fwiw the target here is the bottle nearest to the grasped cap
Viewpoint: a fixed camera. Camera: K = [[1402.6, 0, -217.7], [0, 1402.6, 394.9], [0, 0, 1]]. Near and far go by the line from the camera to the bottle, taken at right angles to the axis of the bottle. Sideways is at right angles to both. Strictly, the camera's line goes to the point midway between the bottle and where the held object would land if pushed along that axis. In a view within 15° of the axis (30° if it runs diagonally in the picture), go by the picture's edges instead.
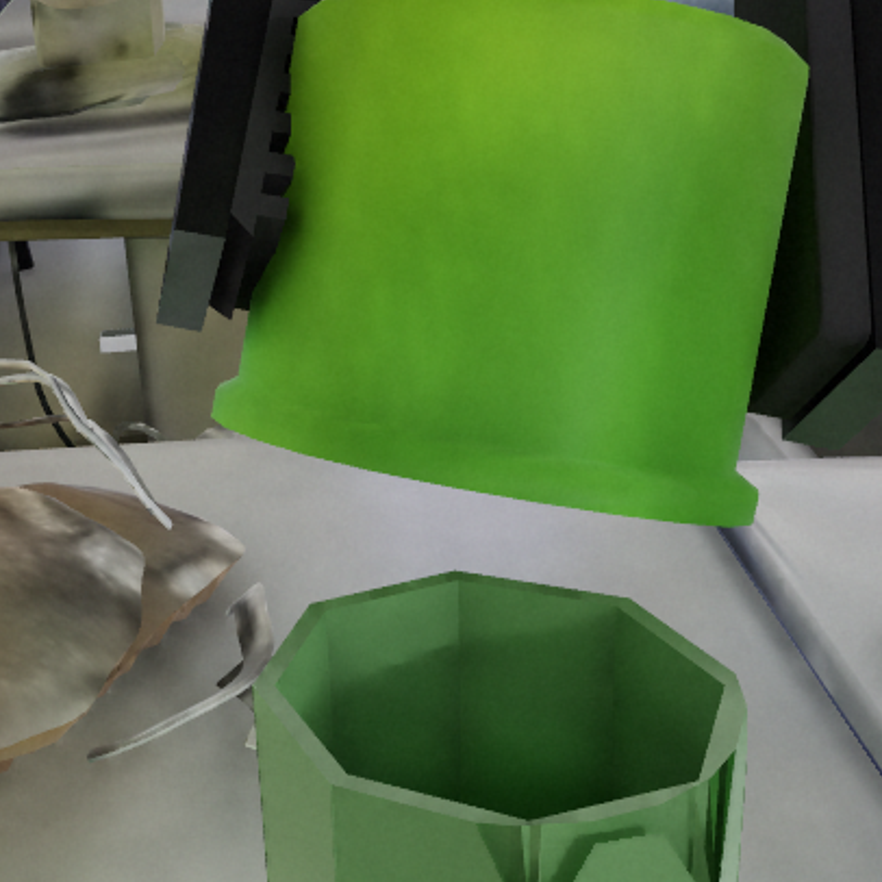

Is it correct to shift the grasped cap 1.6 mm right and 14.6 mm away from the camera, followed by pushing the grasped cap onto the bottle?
Not yet. That move goes the wrong way. Tilt the grasped cap's rear end 13.7° left and 21.3° toward the camera, pivoting on its lower end. Move the grasped cap 1.6 mm right and 14.6 mm toward the camera. Then slide it straight on.
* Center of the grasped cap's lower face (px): [459, 469]
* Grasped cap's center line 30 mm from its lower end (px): [560, 71]
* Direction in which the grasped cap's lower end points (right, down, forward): [-0.18, 0.97, 0.13]
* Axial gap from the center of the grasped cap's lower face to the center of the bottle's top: 9.2 mm
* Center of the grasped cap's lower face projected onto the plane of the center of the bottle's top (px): [462, 575]
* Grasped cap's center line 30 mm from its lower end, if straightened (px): [450, 74]
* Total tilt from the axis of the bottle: 25.2°
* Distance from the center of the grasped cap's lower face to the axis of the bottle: 14.7 mm
